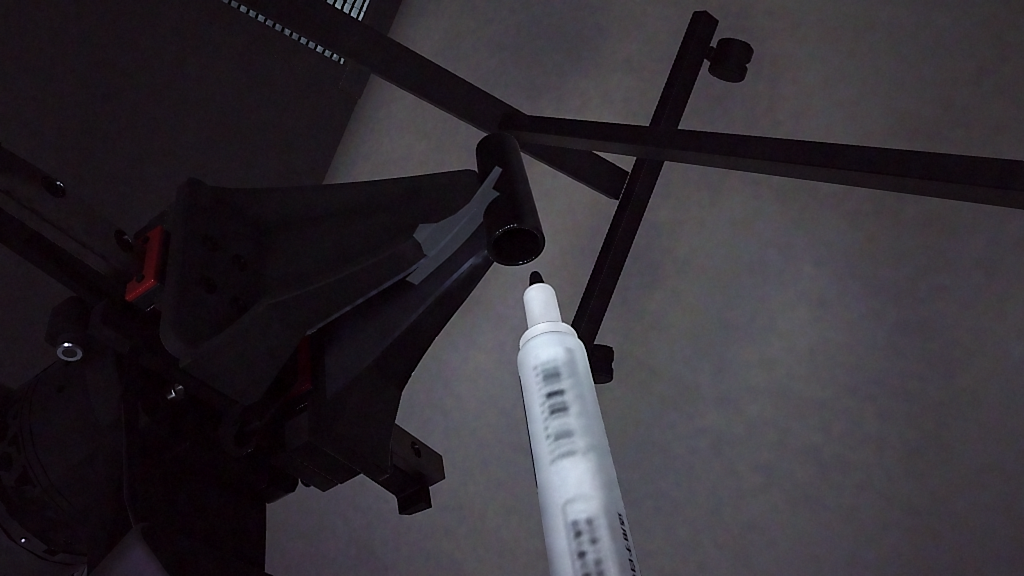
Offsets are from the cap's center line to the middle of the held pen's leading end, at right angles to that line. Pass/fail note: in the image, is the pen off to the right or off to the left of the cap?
Off to the right
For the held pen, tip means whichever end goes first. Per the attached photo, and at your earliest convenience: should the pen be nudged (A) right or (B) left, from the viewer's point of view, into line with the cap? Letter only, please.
B
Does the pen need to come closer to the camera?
Yes.
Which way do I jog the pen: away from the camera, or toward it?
toward
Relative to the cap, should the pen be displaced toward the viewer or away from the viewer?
Toward the viewer
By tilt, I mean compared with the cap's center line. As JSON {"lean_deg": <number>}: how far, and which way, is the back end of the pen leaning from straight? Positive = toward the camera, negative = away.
{"lean_deg": 5}
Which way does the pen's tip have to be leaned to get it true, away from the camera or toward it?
Toward
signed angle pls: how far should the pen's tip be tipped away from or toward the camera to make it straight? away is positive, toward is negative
-5°
